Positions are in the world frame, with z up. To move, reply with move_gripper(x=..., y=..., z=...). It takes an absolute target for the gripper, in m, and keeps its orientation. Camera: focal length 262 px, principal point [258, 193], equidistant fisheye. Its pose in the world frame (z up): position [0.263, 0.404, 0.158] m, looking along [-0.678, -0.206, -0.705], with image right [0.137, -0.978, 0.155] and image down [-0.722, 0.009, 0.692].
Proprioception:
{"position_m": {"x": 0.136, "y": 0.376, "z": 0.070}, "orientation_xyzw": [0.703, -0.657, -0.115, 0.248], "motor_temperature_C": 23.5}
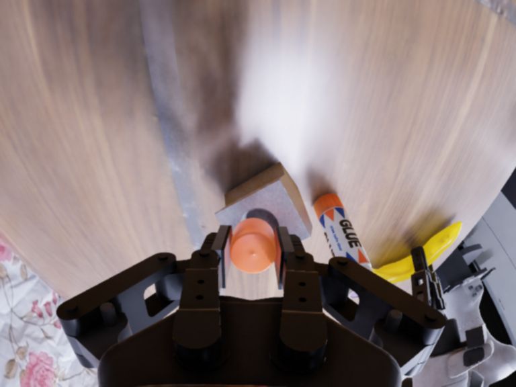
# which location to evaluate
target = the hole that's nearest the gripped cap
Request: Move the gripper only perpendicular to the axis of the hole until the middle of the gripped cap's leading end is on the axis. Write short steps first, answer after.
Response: Now at {"x": 0.136, "y": 0.376, "z": 0.070}
Move by {"x": 0.002, "y": 0.000, "z": -0.001}
x: 0.136 + 0.002 = 0.138
y: 0.376 + 0.000 = 0.376
z: 0.070 - 0.001 = 0.069
Answer: move_gripper(x=0.138, y=0.376, z=0.069)

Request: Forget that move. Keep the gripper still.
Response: move_gripper(x=0.136, y=0.376, z=0.070)
